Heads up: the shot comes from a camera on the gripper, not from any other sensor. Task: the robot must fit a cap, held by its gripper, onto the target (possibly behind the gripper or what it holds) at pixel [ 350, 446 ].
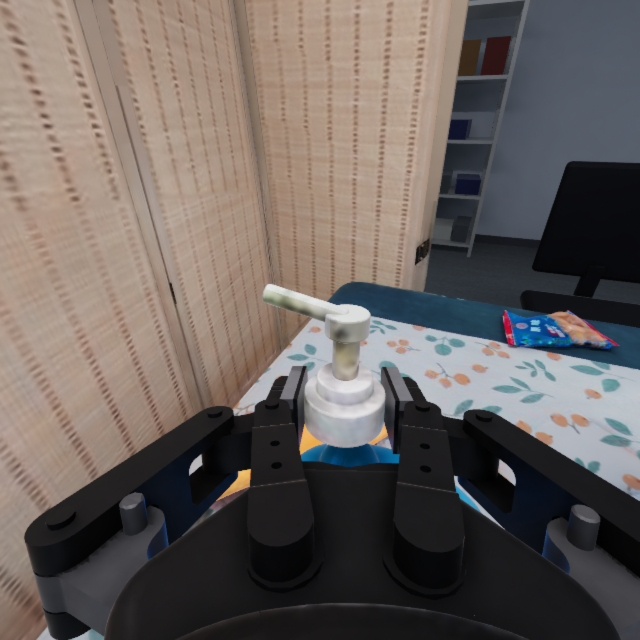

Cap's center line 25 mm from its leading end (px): [345, 372]

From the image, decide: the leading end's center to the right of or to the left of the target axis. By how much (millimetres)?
Left, 4 mm

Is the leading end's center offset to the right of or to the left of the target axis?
Left
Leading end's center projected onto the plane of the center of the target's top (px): [342, 446]
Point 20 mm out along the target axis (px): [352, 417]
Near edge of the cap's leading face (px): [341, 448]
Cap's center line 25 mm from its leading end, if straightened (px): [345, 377]

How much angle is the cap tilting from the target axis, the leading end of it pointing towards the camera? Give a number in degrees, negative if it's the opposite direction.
7
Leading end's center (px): [343, 419]
